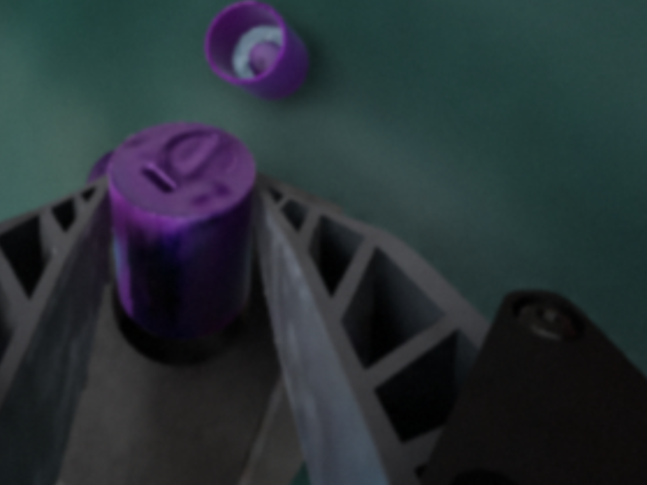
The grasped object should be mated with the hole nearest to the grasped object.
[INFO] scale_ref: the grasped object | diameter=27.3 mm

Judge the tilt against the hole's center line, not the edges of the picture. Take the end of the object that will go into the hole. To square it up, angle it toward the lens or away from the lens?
Away from the lens
